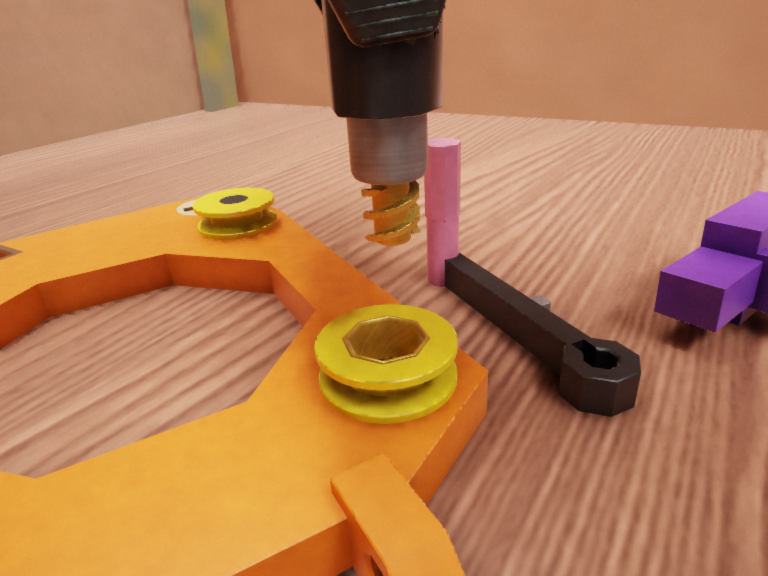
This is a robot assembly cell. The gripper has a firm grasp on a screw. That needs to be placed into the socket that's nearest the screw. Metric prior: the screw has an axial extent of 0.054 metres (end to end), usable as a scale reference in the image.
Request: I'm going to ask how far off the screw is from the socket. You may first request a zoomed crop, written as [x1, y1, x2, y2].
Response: [130, 0, 570, 440]
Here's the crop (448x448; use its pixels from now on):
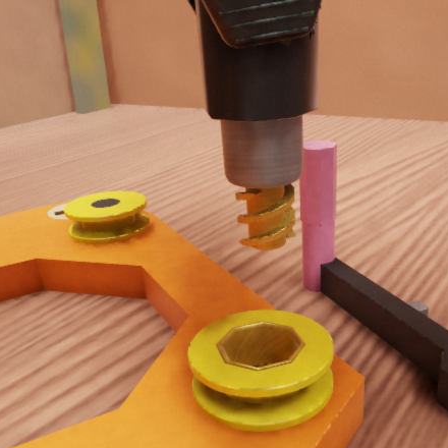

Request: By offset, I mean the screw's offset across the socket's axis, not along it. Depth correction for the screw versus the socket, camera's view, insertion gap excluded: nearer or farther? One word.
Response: nearer

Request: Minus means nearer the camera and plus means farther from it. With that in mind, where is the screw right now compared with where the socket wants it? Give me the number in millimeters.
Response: +1.4 mm

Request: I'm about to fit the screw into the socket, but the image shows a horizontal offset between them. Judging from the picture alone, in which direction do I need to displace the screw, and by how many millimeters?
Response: Left, 2.9 mm.

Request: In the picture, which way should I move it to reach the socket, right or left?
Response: left

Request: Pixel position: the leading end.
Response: x=267, y=243

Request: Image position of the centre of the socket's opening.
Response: x=260, y=343

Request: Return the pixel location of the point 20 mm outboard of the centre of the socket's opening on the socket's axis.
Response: x=255, y=265

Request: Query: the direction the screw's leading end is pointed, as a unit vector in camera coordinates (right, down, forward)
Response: [0.05, 0.88, 0.47]

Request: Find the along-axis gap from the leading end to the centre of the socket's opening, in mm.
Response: 24.4

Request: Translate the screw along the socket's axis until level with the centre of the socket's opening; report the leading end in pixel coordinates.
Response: x=272, y=339
